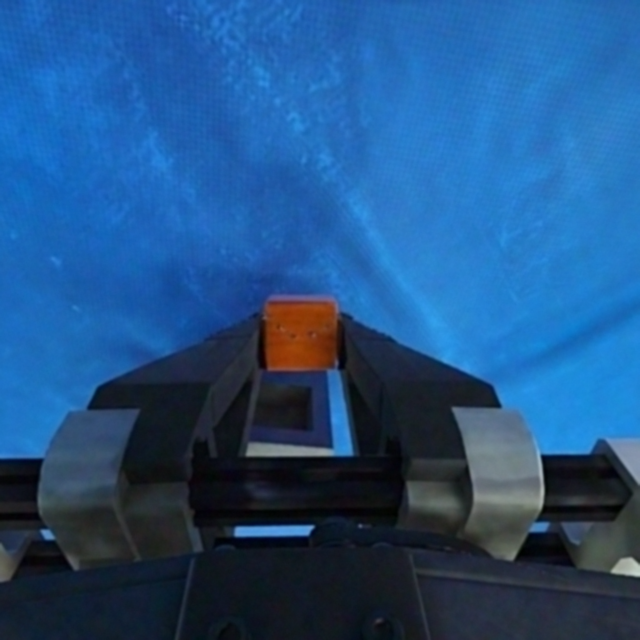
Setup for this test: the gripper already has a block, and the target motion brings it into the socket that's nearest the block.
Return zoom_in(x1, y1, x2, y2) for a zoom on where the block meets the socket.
zoom_in(150, 250, 390, 490)
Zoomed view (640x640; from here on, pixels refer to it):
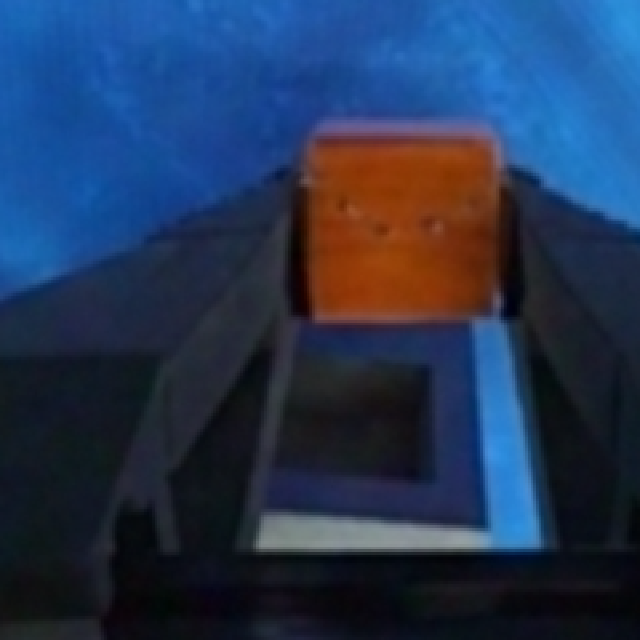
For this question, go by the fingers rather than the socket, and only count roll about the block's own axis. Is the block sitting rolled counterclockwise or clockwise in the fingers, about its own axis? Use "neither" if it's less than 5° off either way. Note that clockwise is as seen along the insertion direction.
neither
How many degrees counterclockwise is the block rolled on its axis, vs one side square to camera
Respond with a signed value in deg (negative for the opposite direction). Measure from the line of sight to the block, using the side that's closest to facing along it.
-0.2
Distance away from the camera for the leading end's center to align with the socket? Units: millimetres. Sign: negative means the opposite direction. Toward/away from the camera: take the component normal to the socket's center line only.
+7.0
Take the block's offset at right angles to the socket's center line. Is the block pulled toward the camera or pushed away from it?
pulled
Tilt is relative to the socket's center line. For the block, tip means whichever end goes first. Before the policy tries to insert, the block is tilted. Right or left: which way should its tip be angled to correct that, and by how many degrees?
Left, 11.1 degrees
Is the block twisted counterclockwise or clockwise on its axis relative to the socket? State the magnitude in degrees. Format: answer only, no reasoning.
2.6° clockwise
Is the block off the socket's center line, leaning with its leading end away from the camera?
No
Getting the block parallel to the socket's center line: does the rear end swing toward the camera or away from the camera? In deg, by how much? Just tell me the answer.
25.0° toward
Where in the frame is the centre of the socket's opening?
(353, 413)
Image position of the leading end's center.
(402, 298)
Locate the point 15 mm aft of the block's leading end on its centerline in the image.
(403, 195)
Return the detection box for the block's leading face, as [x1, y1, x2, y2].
[307, 278, 497, 322]
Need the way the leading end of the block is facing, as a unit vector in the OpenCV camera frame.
[-0.01, 0.99, 0.15]
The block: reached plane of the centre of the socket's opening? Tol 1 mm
No
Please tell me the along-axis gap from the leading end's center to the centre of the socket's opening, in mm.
31.7
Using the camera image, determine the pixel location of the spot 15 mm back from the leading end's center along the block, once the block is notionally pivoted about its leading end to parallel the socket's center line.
(420, 215)
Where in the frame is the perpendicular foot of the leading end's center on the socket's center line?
(382, 263)
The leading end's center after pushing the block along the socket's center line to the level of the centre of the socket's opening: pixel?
(371, 449)
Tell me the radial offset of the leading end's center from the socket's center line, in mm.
8.0
